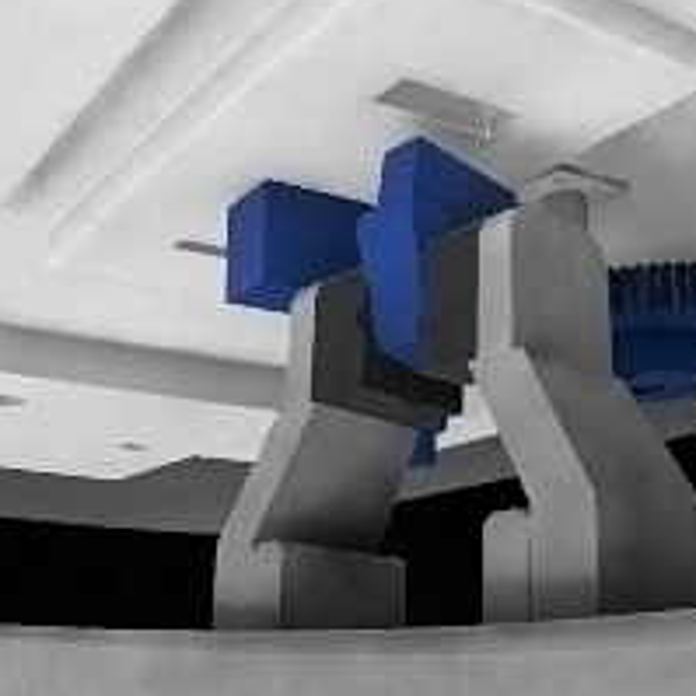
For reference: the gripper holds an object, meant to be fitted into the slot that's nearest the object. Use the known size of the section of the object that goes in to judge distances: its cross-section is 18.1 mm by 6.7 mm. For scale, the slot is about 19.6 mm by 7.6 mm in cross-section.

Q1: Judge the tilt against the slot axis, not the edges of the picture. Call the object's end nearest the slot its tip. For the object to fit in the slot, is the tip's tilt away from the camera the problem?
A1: Yes
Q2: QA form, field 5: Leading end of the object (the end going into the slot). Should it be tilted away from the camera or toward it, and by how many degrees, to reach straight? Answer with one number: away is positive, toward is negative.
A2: -8°
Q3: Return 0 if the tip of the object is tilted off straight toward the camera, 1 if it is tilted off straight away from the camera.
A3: 1
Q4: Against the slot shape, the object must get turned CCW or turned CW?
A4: CCW
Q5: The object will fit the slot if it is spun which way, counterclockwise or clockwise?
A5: counterclockwise
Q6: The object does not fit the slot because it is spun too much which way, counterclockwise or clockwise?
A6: clockwise
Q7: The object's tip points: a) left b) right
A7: b
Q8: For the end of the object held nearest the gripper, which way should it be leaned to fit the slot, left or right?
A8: right
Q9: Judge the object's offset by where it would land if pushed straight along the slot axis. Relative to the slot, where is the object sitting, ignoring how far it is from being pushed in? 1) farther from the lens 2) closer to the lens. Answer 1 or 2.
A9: 1
